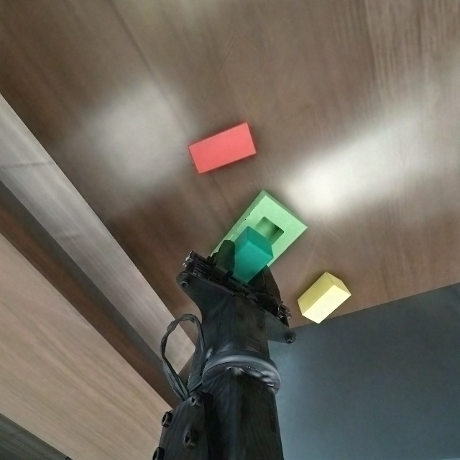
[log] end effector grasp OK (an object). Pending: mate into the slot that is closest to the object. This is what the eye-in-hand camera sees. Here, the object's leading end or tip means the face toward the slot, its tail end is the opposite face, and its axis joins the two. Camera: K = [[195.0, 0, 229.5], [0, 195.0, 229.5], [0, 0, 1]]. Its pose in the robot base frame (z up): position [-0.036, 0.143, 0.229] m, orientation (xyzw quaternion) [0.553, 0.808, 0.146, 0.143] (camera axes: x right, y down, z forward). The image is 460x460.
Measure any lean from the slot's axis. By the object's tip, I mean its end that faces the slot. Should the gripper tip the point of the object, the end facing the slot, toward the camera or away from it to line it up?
Away from it
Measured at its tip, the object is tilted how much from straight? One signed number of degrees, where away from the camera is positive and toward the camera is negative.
-4°
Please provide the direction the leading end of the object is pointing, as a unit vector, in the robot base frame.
[-0.07, -0.02, -1.00]
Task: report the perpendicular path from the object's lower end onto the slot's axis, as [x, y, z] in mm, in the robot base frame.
[-6.1, 16.3, 0.0]
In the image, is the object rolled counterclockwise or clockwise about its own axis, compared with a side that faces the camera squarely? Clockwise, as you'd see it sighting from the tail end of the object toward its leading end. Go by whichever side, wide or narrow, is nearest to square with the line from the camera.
clockwise
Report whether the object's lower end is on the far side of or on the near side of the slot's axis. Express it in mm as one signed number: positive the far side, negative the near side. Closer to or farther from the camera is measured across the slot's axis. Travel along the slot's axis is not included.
-1
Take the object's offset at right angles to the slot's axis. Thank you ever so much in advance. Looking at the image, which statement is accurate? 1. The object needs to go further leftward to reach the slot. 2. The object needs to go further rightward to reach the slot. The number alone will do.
2
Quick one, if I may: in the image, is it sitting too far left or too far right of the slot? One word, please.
left
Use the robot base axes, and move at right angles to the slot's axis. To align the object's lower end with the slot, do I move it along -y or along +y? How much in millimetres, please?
+y, 16 mm
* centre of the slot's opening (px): [256, 243]
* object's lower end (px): [241, 253]
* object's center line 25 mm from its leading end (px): [240, 268]
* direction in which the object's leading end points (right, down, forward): [0.07, -0.46, 0.88]
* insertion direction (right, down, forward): [0.07, -0.39, 0.92]
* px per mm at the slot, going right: 0.9
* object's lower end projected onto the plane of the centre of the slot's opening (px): [241, 243]
